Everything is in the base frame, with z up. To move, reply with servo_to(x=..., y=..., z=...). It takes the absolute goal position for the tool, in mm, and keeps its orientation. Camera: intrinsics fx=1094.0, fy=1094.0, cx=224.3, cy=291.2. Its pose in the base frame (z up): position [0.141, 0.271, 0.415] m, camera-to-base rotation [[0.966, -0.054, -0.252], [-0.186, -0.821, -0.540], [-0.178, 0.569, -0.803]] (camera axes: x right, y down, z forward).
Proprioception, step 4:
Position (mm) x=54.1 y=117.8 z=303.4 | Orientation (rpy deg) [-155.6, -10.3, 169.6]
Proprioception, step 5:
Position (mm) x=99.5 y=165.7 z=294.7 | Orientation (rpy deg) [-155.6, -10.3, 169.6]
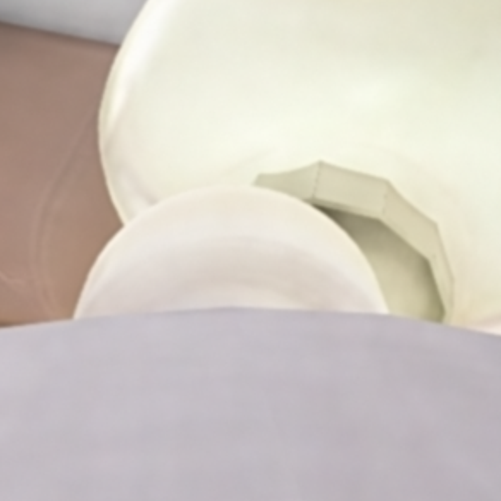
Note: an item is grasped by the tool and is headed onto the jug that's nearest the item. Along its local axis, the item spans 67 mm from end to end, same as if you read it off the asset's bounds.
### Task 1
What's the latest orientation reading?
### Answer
[-155.6, -10.3, 169.6]

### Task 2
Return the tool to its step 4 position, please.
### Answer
servo_to(x=54.1, y=117.8, z=303.4)

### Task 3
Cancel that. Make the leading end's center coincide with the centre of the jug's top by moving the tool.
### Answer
servo_to(x=114.1, y=160.0, z=280.2)

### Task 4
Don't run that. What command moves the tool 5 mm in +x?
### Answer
servo_to(x=104.5, y=165.7, z=294.7)
